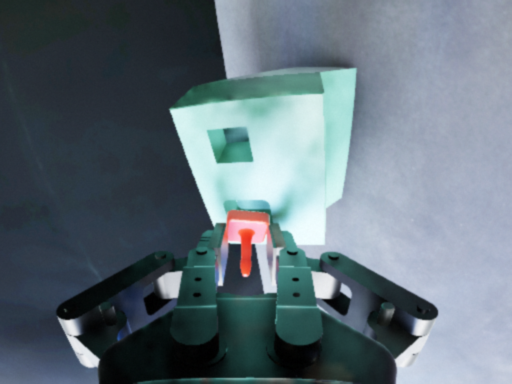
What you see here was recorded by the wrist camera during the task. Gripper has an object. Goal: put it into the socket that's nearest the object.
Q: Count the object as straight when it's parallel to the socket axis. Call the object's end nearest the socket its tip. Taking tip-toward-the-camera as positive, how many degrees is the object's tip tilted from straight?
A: 5.3 degrees
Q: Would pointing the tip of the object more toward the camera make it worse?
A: Yes
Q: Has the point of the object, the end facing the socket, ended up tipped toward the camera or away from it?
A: Toward the camera
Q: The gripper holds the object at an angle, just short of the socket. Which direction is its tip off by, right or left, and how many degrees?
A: Left, 10.6 degrees
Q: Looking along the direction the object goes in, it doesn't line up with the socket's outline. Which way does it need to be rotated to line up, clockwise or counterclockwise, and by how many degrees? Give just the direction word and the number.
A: counterclockwise 18.7
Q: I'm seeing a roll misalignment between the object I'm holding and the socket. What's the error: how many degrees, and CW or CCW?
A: 18.7° CW
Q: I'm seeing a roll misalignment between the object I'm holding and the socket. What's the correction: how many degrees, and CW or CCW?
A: 18.7° CCW
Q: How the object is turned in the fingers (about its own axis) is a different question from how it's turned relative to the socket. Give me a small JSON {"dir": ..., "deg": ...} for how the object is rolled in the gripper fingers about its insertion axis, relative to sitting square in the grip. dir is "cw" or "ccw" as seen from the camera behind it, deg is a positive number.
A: {"dir": "cw", "deg": 7.0}
